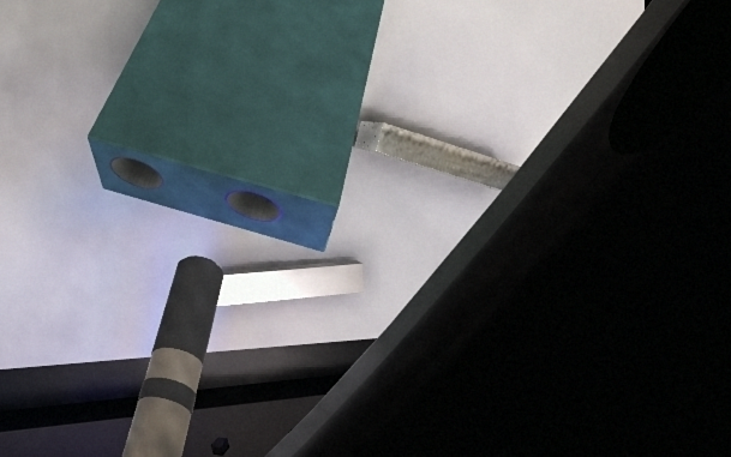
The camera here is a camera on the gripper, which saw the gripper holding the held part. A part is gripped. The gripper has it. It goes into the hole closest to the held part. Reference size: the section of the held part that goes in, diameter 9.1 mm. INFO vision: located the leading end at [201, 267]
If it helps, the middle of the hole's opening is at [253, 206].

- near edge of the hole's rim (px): [257, 194]
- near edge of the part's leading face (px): [204, 255]
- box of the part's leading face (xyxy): [178, 253, 224, 280]
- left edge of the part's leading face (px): [178, 261]
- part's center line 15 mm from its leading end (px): [181, 343]
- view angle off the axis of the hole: 64 degrees
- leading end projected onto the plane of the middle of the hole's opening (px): [224, 201]
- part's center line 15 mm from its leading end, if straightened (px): [174, 346]

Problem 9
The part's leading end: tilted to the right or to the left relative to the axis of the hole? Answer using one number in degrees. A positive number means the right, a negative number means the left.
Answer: -4

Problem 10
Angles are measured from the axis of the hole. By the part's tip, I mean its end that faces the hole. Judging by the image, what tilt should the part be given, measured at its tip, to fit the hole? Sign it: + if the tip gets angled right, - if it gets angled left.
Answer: 4°

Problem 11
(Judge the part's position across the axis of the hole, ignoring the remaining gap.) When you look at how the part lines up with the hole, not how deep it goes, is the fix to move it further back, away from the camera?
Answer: No

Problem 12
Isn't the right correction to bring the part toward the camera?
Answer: Yes

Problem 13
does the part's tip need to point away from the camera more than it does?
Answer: no

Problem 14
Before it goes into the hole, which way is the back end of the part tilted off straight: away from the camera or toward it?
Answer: The back end is tilted 10° toward the camera.
